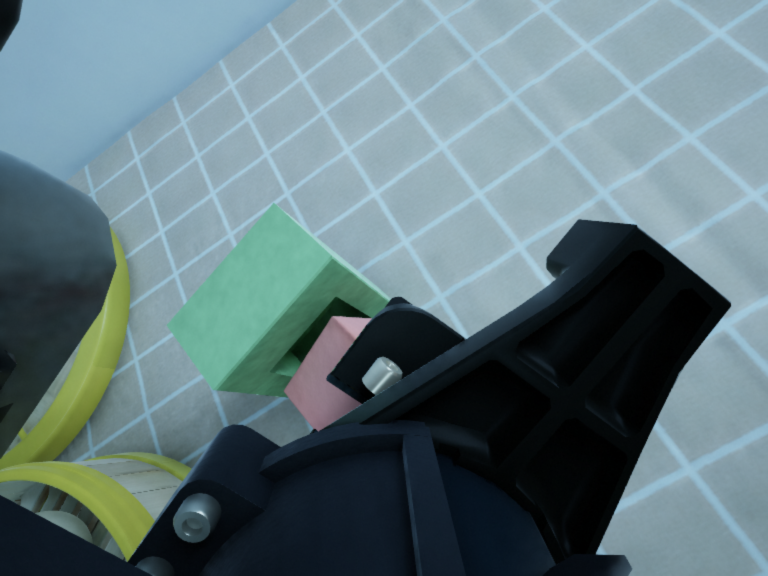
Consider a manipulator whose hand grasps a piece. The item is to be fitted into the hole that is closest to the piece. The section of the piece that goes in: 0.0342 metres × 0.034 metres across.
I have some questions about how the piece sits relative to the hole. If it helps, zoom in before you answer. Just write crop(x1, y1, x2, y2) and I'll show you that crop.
crop(200, 200, 410, 410)
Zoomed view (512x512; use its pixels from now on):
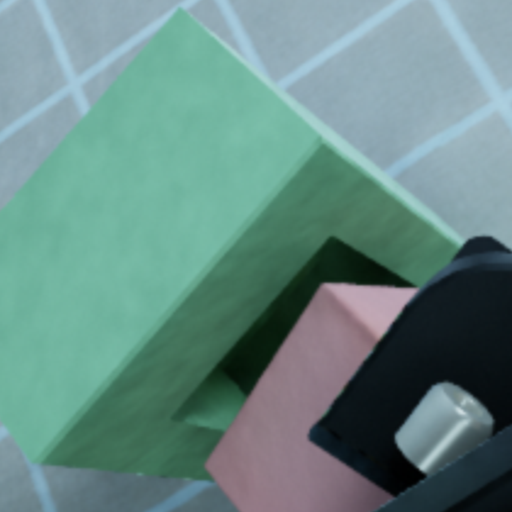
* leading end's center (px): (332, 371)
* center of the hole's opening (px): (306, 348)
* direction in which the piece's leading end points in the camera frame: [-0.67, -0.59, 0.46]
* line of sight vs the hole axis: 64 deg

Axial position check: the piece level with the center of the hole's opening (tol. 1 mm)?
no
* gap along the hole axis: 6.8 mm

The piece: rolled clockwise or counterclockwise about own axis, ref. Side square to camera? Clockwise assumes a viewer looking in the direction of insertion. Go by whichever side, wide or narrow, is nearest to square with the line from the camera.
counterclockwise

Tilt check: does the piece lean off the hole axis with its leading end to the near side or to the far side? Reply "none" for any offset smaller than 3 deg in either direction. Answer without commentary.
none

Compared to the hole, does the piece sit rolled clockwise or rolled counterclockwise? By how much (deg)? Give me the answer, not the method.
15 deg counterclockwise

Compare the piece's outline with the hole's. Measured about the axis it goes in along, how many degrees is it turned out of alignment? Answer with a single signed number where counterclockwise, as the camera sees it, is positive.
+15 degrees

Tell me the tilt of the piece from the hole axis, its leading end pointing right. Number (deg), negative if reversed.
0

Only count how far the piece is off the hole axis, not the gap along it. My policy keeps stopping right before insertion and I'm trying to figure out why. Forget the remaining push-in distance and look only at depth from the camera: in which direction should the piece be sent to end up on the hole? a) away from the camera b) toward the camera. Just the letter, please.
a

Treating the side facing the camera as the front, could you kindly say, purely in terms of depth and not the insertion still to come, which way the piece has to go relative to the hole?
Toward the back
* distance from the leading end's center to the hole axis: 1.8 mm
